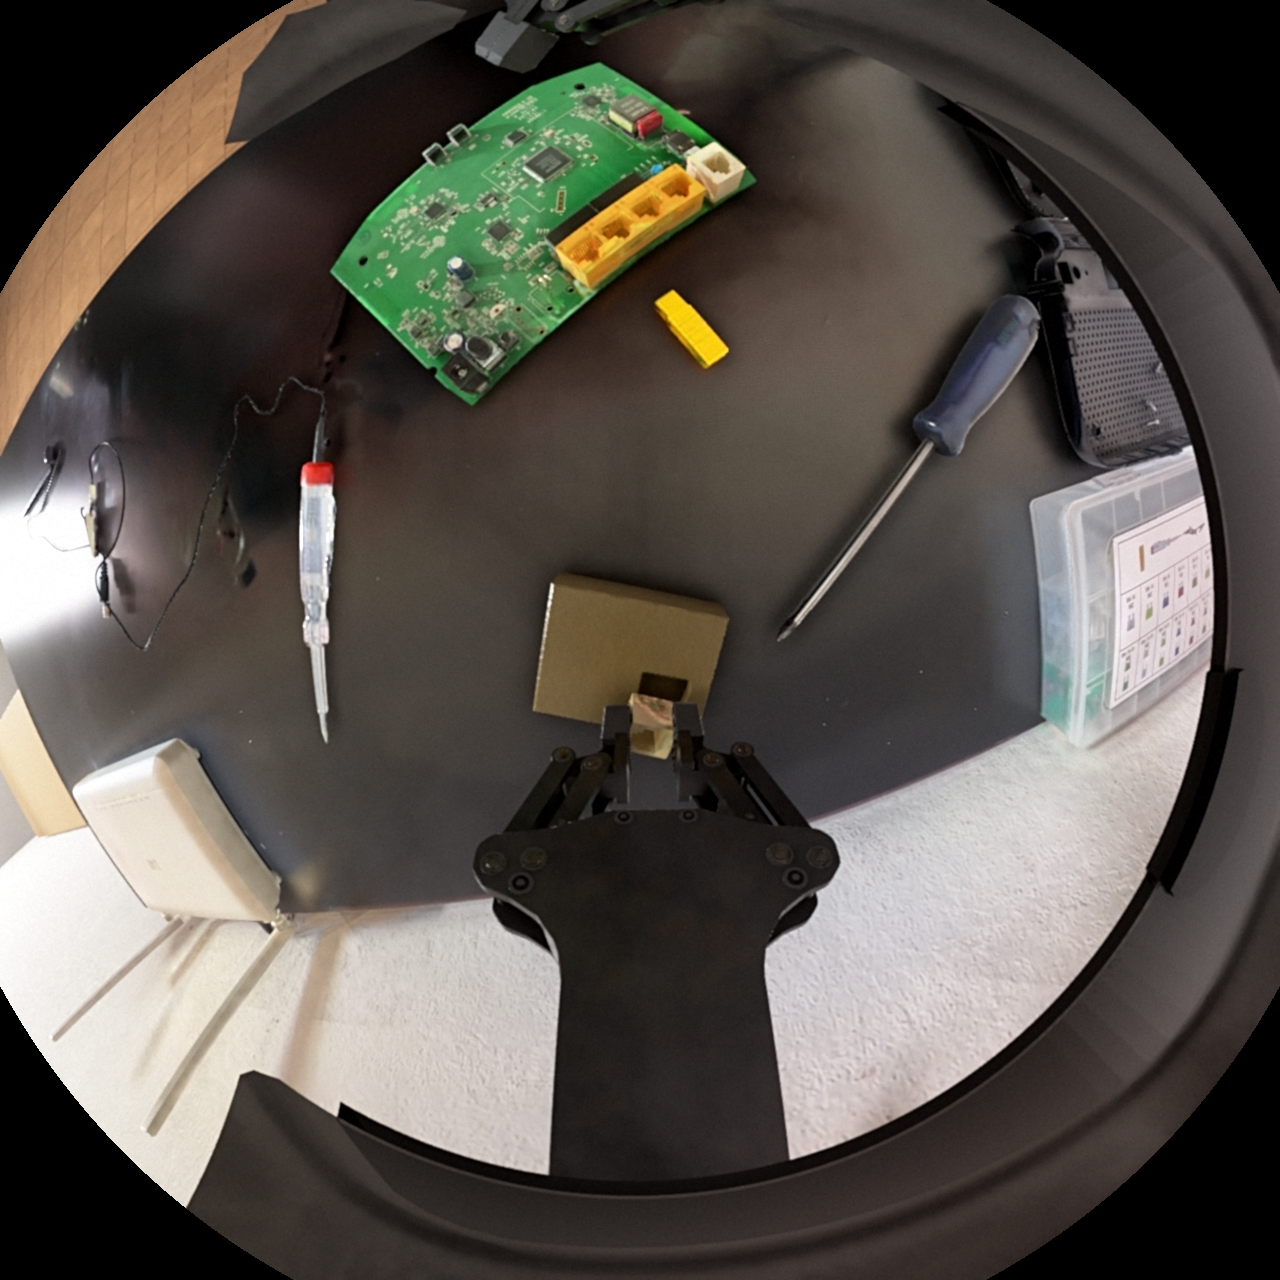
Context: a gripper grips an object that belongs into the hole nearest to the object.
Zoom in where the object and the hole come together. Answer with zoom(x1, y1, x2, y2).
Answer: zoom(590, 630, 730, 770)
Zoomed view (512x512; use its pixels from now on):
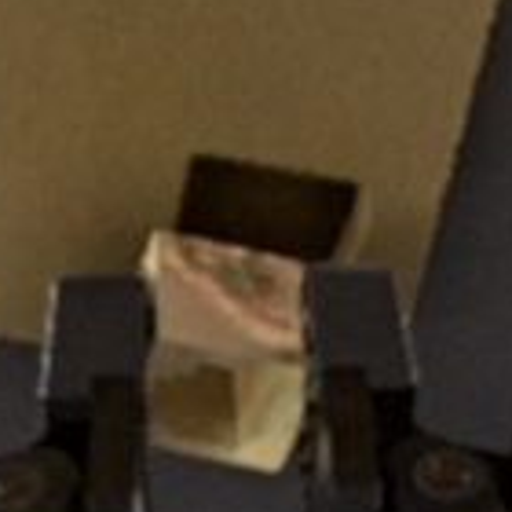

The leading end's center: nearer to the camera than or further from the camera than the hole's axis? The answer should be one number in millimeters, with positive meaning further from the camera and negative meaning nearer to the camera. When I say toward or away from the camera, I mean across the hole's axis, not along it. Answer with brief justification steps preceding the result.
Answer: Leading end at (215, 298), hole at (268, 237)
Gap along the axis ≈ 4.1 mm
Pushed straight in, it lands at (214, 280)
Its miss has a component of 39.0 px further from the camera
Scale that way ≈ 8.94 px/mm
Offset = 39.0 / 8.94 = 4.4 mm
Answer: 4.4

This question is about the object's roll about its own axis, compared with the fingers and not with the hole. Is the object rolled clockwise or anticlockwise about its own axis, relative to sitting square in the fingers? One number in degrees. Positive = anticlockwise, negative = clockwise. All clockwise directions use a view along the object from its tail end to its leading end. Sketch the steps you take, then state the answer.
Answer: Across its leading end, its midline runs from (136, 280) to (293, 316)
Square in the fingers, that would run from (133, 300) to (297, 296)
So it's rolled about 19° clockwise
Answer: -19

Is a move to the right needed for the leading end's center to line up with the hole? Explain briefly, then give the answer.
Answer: Leading end at (215, 298), hole at (268, 237)
Gap along the axis ≈ 4.1 mm
Pushed straight in, it lands at (214, 280)
Its miss has a component of 56.8 px to the left
Scale that way ≈ 9.94 px/mm
Offset = 56.8 / 9.94 = 5.7 mm
Answer: yes

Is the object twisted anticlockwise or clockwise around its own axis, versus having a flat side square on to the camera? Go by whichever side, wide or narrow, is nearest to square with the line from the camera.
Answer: clockwise

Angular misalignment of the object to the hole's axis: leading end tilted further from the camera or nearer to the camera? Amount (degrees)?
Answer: nearer, 13°

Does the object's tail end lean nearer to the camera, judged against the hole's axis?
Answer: no

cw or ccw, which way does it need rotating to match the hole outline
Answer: ccw

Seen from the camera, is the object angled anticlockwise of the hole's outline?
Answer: No
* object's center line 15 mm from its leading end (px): (220, 401)
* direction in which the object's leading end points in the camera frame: [-0.02, -0.52, 0.85]
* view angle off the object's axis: 40°
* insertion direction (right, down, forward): [0.00, -0.32, 0.95]
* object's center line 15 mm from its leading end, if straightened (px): (219, 372)
